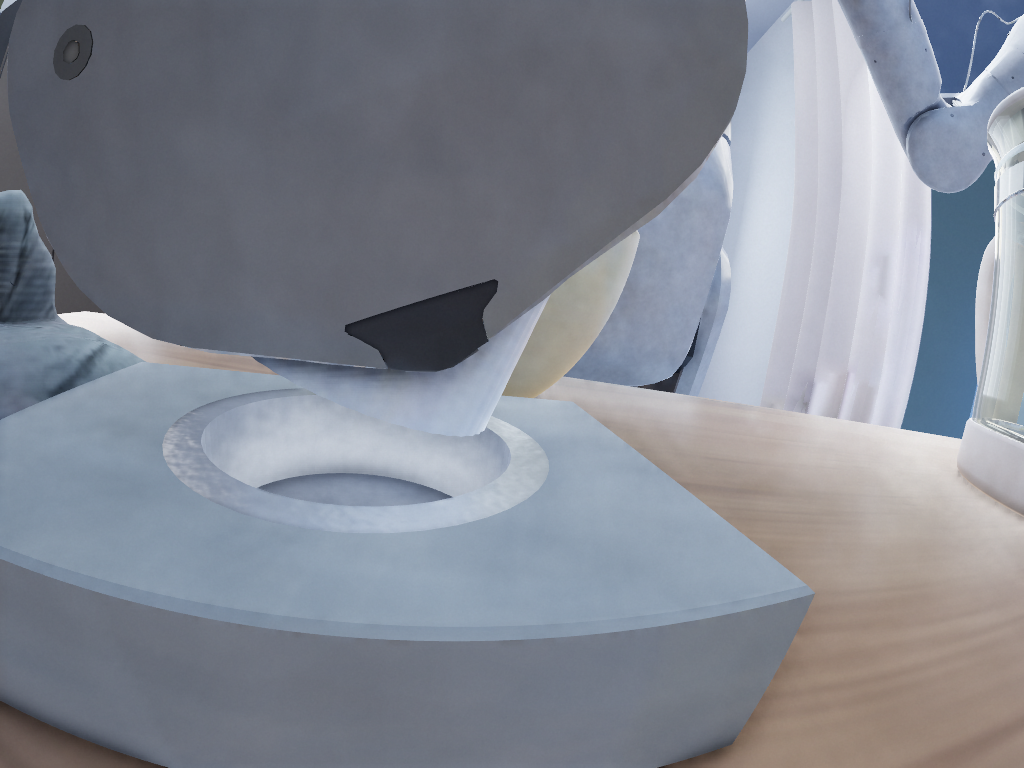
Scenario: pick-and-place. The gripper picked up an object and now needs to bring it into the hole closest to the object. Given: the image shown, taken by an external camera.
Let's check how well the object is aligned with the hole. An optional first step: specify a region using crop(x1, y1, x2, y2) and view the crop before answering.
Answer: crop(130, 160, 640, 670)
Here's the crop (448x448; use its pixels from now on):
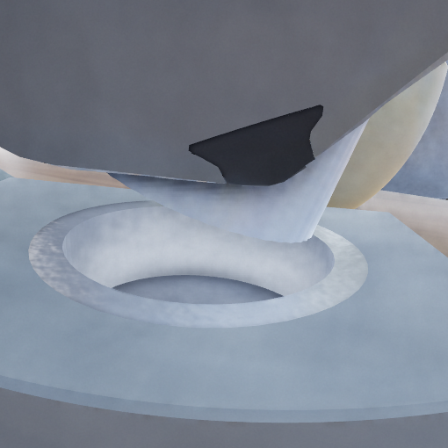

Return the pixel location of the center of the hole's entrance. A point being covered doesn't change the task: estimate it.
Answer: (199, 241)

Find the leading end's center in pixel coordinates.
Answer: (197, 179)

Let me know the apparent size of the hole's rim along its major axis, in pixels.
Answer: 272 px

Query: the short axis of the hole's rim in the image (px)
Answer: 97 px

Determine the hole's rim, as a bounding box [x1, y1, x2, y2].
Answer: [62, 206, 334, 303]

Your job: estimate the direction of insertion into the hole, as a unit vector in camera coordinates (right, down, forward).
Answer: [-0.14, 0.97, 0.19]

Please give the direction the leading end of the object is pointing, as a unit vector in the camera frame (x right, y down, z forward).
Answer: [-0.44, 0.89, 0.11]

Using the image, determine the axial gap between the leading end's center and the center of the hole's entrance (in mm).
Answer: 9 mm

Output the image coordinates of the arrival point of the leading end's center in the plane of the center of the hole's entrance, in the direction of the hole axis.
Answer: (193, 240)

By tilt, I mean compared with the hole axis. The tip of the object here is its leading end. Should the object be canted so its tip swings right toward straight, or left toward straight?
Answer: Right
